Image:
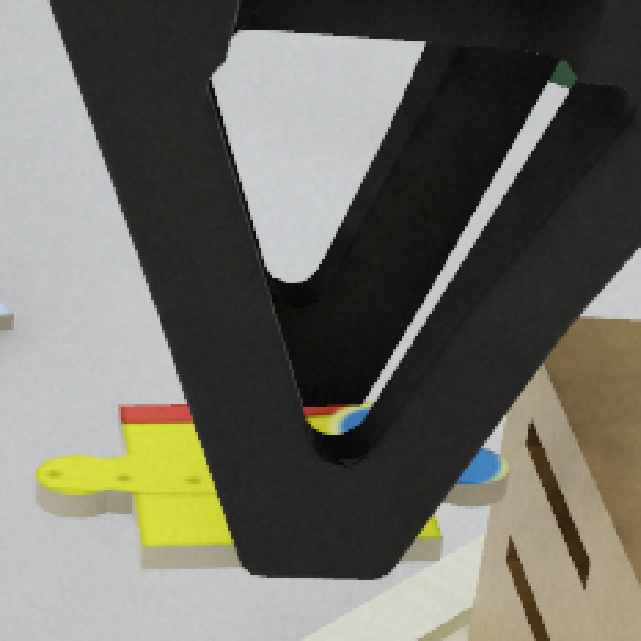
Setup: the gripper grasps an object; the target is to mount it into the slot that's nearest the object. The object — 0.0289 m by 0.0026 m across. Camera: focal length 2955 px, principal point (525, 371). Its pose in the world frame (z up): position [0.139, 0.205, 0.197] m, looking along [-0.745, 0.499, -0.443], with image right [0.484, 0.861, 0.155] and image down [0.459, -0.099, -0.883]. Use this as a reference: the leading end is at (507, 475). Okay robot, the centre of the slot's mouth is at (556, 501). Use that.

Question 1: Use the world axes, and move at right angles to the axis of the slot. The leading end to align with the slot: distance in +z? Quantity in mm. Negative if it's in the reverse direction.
-3

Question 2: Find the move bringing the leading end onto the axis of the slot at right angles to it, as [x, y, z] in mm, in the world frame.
[0.1, 0.0, -2.7]

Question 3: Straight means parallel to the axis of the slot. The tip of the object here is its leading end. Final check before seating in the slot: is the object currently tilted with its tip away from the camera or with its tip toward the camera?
It is tilted with its tip 2° toward the camera.

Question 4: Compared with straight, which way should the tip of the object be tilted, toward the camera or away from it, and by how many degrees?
Away from the camera, 2°

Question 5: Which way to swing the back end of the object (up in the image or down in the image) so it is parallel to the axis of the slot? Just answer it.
Up

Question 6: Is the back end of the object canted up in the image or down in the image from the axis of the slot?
Down

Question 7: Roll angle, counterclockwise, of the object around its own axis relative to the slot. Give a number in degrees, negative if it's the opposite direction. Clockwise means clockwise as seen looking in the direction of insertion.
1

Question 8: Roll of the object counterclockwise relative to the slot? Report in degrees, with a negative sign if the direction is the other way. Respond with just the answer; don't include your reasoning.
1

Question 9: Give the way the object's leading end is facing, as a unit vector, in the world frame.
[0.31, 0.95, 0.07]

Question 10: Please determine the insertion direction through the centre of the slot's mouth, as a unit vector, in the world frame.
[0.31, 0.95, 0.00]
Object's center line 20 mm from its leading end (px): (312, 480)
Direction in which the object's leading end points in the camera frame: [0.98, -0.02, 0.21]
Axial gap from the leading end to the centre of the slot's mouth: 6 mm
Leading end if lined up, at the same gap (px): (503, 499)
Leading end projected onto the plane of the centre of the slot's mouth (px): (560, 477)
